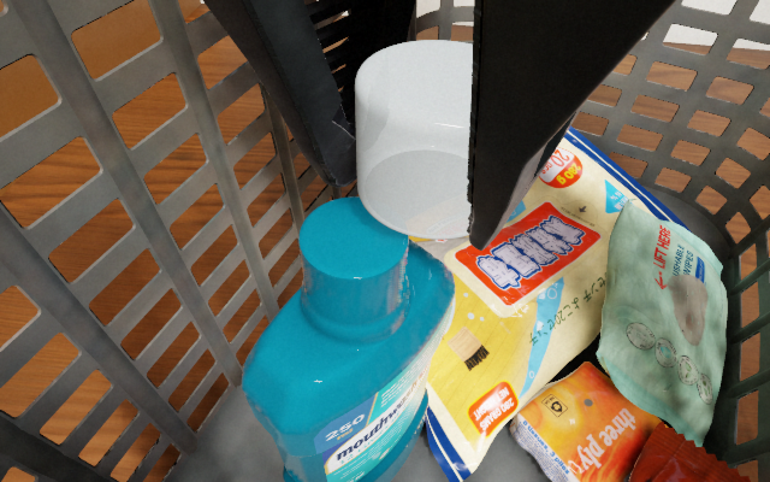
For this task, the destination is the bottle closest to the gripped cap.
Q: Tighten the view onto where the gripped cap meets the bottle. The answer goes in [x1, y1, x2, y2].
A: [270, 50, 650, 430]
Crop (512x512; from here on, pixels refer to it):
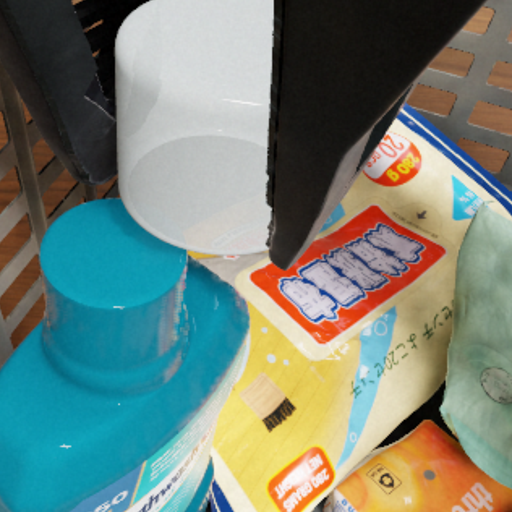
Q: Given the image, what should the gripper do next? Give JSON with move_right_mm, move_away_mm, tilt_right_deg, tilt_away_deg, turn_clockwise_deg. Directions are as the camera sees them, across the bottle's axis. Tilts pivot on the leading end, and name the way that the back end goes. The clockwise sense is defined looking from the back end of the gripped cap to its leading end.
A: {"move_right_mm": -17.0, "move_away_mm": -4.9, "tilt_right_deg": 0, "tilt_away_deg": -4, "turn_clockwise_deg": 0}
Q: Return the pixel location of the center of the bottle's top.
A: (113, 245)
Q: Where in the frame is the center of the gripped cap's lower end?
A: (217, 187)
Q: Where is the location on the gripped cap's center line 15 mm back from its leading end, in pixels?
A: (227, 109)
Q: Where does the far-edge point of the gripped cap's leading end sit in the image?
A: (216, 130)
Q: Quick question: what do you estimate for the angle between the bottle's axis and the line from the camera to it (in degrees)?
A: 42
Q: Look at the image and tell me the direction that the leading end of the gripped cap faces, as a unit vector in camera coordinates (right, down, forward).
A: [-0.03, 0.70, 0.71]
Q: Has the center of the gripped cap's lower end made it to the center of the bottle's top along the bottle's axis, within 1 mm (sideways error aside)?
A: No
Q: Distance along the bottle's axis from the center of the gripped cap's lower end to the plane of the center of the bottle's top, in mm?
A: 11 mm
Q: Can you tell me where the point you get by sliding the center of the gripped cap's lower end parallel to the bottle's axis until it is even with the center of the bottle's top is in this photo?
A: (211, 230)
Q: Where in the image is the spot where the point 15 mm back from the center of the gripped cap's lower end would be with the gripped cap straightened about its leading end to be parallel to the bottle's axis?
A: (228, 113)
